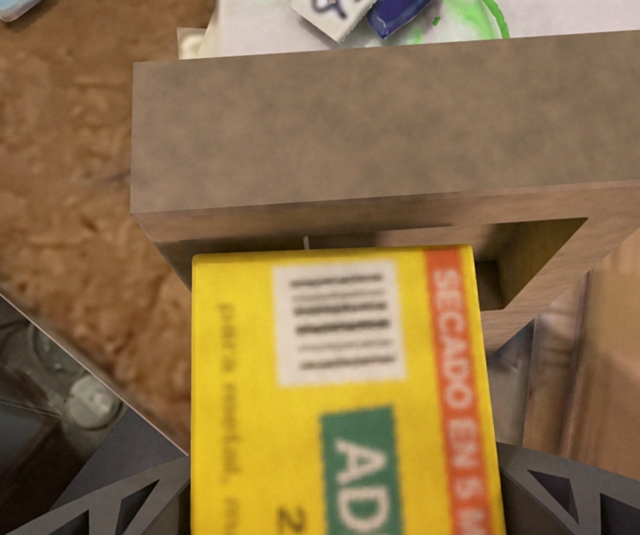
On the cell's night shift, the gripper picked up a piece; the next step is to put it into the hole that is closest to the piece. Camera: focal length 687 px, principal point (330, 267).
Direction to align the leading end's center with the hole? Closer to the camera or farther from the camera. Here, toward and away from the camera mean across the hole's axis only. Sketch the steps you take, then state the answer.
Leading end at (330, 293), hole at (424, 280)
Gap along the axis ≈ 2.1 mm
Pushed straight in, it lands at (330, 282)
Its miss has a component of 7.1 px closer to the camera
Scale that way ≈ 1.47 px/mm
Offset = 7.1 / 1.47 = 4.8 mm
So: Farther

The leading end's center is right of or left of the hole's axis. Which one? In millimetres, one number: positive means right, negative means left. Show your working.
Leading end at (330, 293), hole at (424, 280)
Gap along the axis ≈ 2.1 mm
Pushed straight in, it lands at (330, 282)
Its miss has a component of 93.9 px left
Scale that way ≈ 5.3 px/mm
Offset = 93.9 / 5.3 = 17.7 mm
So: -17.7

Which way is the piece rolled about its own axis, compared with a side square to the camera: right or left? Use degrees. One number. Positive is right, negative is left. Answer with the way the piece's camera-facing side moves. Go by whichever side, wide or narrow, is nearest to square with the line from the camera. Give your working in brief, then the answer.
Across its leading end, its midline runs from (220, 300) to (440, 285)
Square to the camera, that would run from (220, 301) to (441, 285)
So it's rolled about 1° right
So: +1

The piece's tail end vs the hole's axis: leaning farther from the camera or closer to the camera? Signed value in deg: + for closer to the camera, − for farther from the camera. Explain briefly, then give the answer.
If it were straight, the piece would be seen about 75° from end-on
It's seen about 75° from end-on
Its tail end leans 75 - 75 = 0°
So: 0

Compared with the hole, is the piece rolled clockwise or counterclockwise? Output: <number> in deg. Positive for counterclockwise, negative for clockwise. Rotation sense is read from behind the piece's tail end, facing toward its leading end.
-1

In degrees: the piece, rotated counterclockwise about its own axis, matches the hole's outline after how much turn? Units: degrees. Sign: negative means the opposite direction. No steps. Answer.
+1
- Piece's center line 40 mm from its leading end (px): (347, 522)
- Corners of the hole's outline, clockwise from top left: (302, 236), (590, 216), (503, 309), (315, 322)
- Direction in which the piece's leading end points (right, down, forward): [-0.07, -0.95, 0.30]
